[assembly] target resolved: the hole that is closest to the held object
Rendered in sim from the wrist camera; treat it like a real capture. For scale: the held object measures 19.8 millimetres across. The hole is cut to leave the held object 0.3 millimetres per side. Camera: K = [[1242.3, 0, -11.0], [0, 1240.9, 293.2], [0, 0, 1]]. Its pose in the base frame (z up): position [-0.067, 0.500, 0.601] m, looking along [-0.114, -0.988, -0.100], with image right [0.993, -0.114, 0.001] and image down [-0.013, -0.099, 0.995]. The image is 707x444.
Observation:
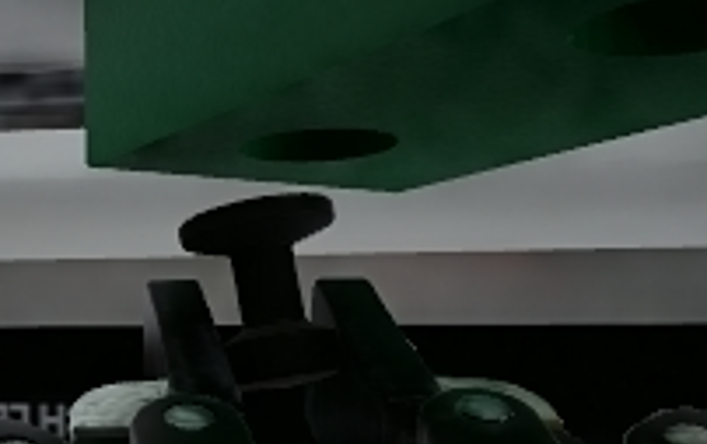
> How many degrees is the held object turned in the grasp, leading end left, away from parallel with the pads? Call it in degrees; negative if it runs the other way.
8.5
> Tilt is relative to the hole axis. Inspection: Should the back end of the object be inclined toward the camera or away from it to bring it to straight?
The back end should be inclined 2.1° away from the camera.
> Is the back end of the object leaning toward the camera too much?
Yes
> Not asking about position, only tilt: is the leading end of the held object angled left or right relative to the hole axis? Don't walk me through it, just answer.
left
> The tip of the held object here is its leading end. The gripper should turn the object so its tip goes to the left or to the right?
So the tip goes to the right.
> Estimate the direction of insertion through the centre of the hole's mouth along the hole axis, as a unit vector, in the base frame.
[0.00, 0.00, -1.00]
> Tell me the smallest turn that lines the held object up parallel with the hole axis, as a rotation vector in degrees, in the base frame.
[3, -9, 0]
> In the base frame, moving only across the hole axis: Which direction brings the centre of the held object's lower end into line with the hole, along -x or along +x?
+x
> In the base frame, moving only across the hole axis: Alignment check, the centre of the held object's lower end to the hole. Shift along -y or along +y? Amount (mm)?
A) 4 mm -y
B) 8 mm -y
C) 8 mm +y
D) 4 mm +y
A
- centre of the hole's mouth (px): [317, 146]
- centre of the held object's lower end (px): [253, 212]
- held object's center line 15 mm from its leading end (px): [274, 325]
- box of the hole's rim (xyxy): [238, 128, 398, 162]
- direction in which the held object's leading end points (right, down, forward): [-0.14, -0.97, 0.17]
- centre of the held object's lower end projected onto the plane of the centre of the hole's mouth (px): [251, 141]
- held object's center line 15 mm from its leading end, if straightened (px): [256, 328]
